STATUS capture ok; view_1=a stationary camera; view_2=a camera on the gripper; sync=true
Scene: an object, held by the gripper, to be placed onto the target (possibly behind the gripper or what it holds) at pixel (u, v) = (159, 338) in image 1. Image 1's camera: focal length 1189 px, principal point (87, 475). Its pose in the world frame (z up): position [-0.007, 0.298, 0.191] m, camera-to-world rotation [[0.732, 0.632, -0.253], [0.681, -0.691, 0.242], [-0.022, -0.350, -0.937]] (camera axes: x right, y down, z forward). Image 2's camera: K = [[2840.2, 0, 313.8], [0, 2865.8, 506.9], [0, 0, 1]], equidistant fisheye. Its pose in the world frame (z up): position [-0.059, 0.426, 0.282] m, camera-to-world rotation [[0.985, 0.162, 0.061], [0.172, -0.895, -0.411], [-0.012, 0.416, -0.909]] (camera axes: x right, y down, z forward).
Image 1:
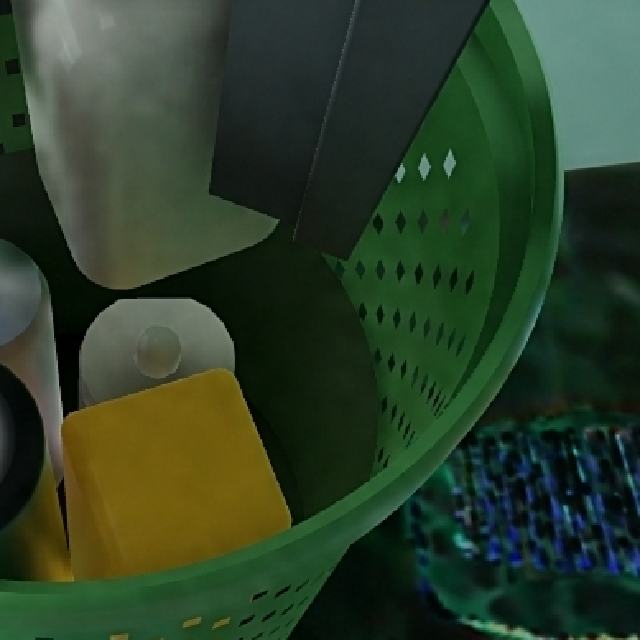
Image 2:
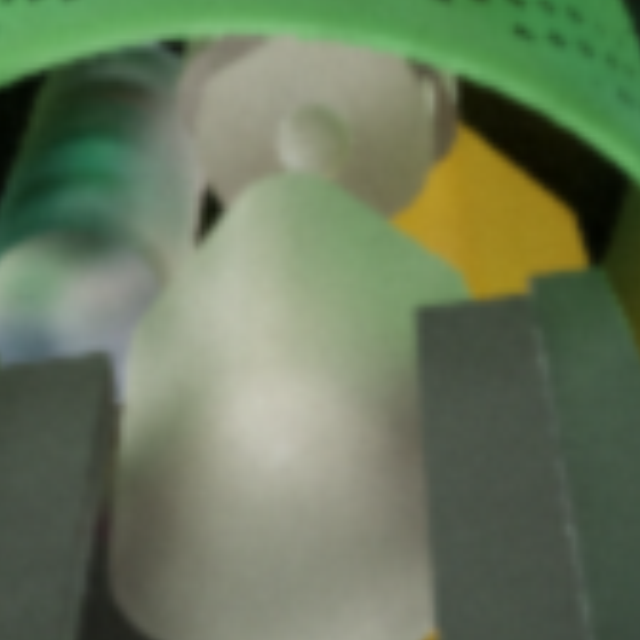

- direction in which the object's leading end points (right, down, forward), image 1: [0.06, 0.28, 0.96]
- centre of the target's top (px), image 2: (313, 156)
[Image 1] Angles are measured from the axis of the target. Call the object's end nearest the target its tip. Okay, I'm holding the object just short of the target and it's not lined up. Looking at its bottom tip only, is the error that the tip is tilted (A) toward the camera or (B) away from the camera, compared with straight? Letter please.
B
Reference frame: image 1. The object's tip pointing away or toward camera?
away
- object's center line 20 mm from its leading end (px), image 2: (299, 464)
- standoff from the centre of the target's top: 36.5 mm
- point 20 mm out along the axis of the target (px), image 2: (310, 234)
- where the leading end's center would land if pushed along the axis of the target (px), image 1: (148, 346)
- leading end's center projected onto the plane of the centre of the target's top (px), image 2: (308, 176)
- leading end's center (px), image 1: (158, 181)
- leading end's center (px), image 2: (301, 332)
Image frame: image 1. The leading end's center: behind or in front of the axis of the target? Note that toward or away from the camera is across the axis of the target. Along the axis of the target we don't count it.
in front
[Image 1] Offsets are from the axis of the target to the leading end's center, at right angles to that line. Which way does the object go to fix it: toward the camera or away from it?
Away from the camera, 1.3 mm.
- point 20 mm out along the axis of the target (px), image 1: (165, 257)
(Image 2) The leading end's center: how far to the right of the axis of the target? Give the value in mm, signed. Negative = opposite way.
-0.4
